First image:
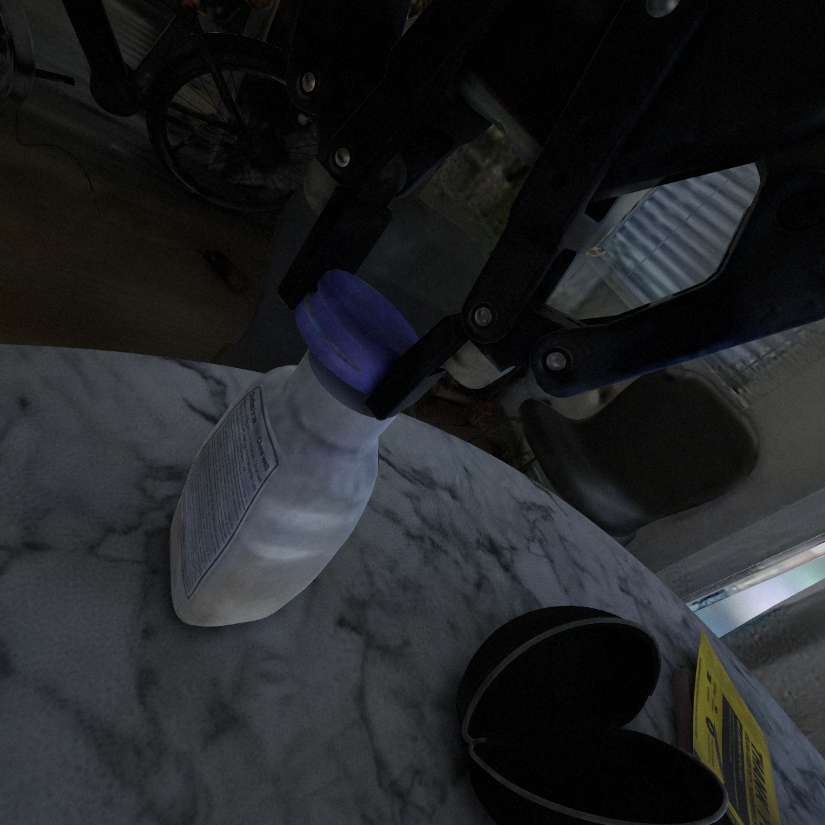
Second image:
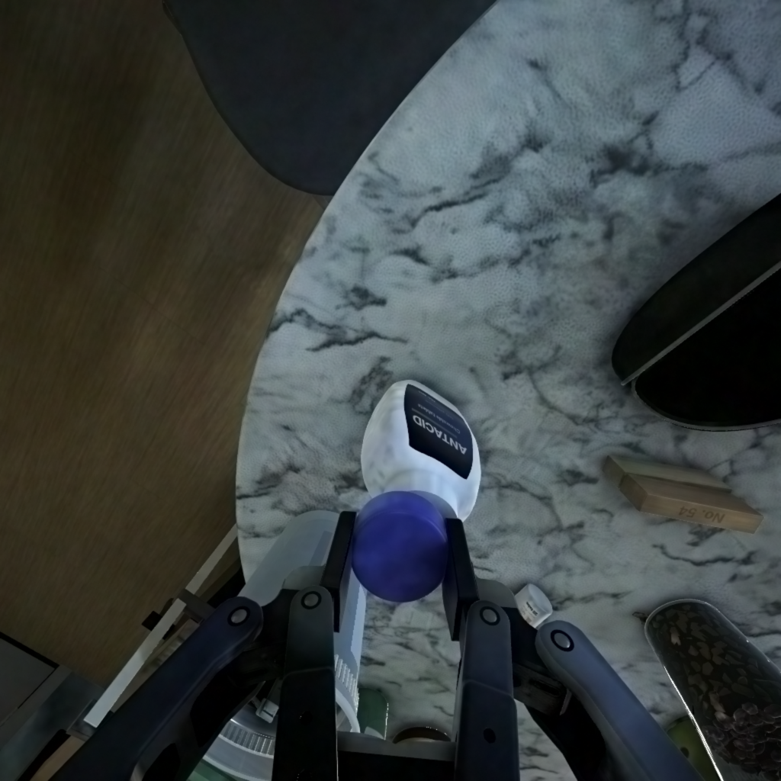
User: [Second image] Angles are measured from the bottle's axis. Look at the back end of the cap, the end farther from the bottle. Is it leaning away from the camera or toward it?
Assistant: Toward it
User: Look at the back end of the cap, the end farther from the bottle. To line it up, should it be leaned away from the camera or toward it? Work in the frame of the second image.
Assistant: Away
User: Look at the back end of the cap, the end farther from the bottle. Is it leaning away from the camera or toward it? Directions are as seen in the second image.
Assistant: Toward it
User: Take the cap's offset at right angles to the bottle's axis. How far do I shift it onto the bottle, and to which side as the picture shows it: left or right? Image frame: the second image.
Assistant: 7.2 mm to the right
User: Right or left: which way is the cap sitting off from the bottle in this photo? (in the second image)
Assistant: left
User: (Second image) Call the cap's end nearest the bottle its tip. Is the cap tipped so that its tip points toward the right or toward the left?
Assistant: Its tip points toward the left.
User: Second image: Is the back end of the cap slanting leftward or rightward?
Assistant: It slants rightward.
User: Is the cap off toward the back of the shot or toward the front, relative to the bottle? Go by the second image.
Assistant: Toward the back
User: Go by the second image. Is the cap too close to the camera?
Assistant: No.
